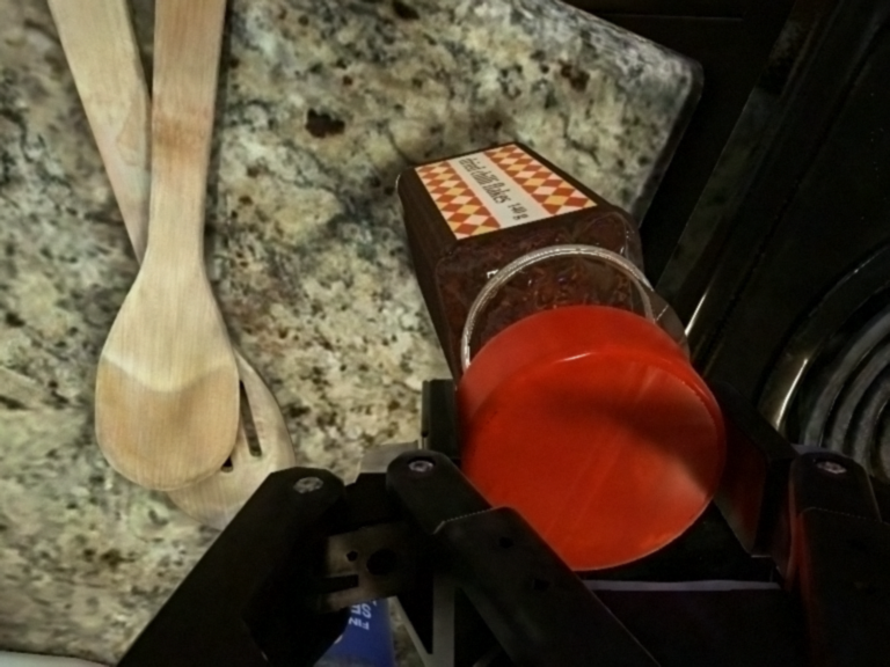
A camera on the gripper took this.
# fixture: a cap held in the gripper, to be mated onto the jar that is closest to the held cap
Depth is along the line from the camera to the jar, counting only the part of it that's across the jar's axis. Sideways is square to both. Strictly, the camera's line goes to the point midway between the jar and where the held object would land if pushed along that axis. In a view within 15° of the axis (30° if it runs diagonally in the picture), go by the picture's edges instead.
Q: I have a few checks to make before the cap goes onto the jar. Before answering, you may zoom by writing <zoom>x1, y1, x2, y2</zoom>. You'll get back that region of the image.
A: <zoom>350, 240, 770, 660</zoom>
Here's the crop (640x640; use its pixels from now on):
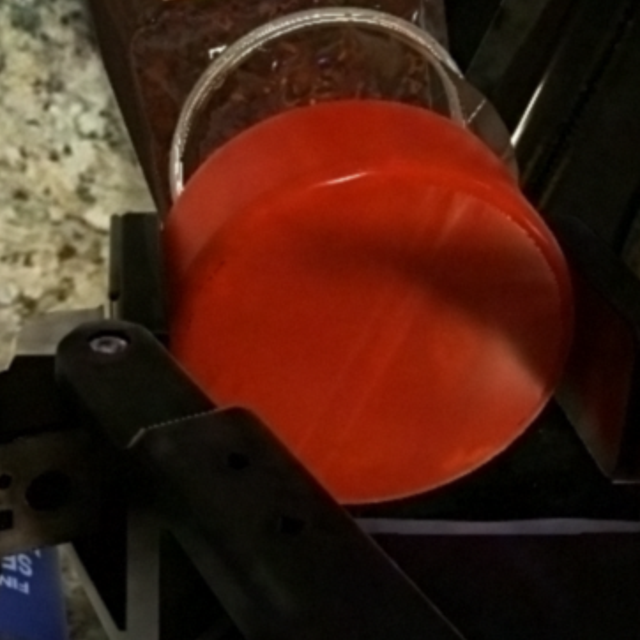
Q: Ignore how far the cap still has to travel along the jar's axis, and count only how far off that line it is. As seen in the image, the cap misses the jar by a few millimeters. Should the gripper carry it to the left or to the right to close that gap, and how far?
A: To the right, 7.8 mm
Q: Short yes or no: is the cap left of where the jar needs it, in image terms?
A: Yes
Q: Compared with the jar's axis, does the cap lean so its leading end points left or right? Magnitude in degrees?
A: 6 degrees right
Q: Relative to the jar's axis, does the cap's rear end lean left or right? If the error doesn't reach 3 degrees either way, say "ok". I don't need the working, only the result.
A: Left
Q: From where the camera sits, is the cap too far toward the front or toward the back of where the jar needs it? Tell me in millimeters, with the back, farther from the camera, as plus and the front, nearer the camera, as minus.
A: +1.1 mm
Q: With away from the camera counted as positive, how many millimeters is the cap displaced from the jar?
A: 1.1 mm
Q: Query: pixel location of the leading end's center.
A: (340, 267)
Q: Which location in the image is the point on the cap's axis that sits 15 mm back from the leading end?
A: (361, 322)
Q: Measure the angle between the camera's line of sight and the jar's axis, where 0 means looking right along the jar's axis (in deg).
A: 35
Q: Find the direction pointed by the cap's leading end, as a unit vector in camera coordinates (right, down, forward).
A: [-0.03, -0.41, 0.91]
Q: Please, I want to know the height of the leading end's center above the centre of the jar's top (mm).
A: 6.3
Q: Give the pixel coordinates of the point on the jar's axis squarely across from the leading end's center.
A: (380, 234)
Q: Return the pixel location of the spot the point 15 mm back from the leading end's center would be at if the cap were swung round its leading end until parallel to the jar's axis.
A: (374, 322)
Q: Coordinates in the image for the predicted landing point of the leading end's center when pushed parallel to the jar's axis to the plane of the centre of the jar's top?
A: (327, 246)
